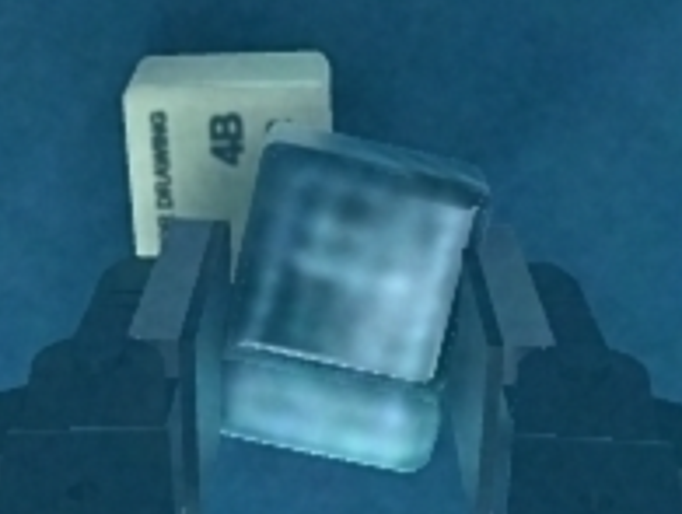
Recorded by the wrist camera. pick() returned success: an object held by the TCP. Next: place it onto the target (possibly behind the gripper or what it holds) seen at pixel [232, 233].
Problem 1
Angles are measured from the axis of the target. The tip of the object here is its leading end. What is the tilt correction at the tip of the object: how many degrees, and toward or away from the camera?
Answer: 9° toward the camera
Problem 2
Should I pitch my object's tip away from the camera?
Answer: No.
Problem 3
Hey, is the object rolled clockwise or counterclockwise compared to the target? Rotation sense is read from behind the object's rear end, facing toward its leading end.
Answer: Clockwise
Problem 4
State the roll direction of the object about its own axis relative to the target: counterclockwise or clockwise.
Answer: Clockwise
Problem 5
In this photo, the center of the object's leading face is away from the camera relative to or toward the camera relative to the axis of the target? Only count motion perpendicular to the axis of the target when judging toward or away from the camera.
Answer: Away
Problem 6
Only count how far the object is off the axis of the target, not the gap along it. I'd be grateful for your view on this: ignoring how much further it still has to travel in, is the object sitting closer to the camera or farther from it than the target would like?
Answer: farther
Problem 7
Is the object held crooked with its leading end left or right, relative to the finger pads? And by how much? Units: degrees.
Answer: 0°
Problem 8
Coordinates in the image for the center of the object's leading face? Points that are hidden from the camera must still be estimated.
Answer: (345, 275)
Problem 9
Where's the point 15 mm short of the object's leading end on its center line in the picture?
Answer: (346, 313)
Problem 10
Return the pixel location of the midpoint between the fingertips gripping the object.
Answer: (339, 318)
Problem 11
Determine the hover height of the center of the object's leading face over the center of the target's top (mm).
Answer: 6 mm
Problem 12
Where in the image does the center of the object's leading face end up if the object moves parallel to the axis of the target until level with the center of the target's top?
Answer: (345, 255)
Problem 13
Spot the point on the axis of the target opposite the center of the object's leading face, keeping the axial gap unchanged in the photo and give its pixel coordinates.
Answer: (228, 253)
